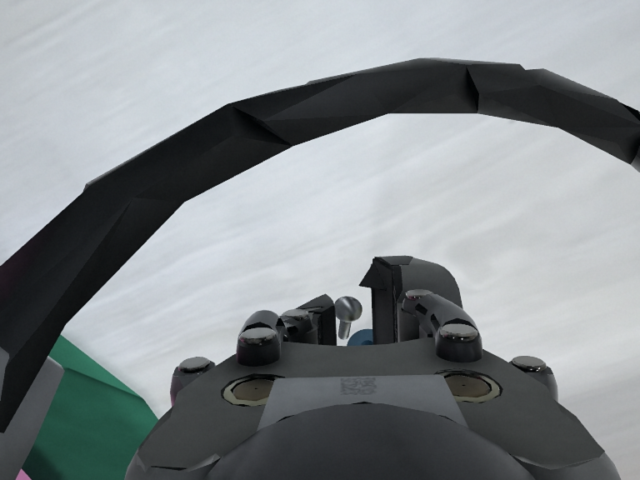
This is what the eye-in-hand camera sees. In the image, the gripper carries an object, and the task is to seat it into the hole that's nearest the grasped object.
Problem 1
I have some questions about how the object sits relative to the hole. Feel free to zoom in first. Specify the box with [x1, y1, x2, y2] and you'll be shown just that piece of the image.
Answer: [270, 280, 390, 400]
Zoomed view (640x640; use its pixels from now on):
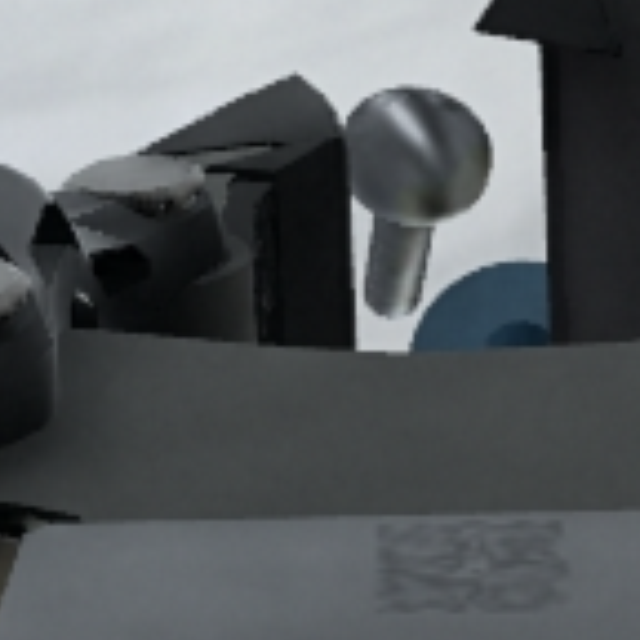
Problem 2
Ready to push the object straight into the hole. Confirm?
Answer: No. Tilt the object's tail end 12° left and 4° away from the camera, pivoting on its leading end. Move the object 9 mm right and 2 mm away from the camera. Then slide it straight in.
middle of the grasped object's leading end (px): (391, 296)
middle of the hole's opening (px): (519, 354)
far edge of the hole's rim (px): (512, 322)
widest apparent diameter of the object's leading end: 59 px
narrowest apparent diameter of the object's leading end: 51 px
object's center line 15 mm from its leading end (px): (408, 195)
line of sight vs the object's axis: 31°
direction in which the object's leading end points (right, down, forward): [-0.05, 0.68, 0.74]
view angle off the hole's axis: 32°
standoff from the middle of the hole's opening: 15 mm
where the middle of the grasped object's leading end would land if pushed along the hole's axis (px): (414, 391)
